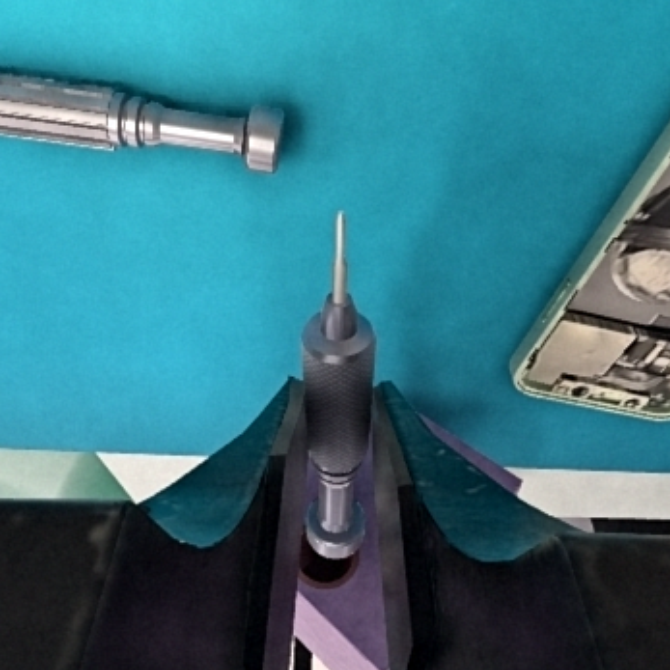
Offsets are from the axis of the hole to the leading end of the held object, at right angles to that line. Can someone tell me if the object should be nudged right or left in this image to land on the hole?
It should be nudged left.
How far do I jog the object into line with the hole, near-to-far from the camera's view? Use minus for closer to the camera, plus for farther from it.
-2.0 mm
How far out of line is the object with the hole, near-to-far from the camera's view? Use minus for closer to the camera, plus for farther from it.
+2.0 mm
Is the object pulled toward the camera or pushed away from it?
pushed
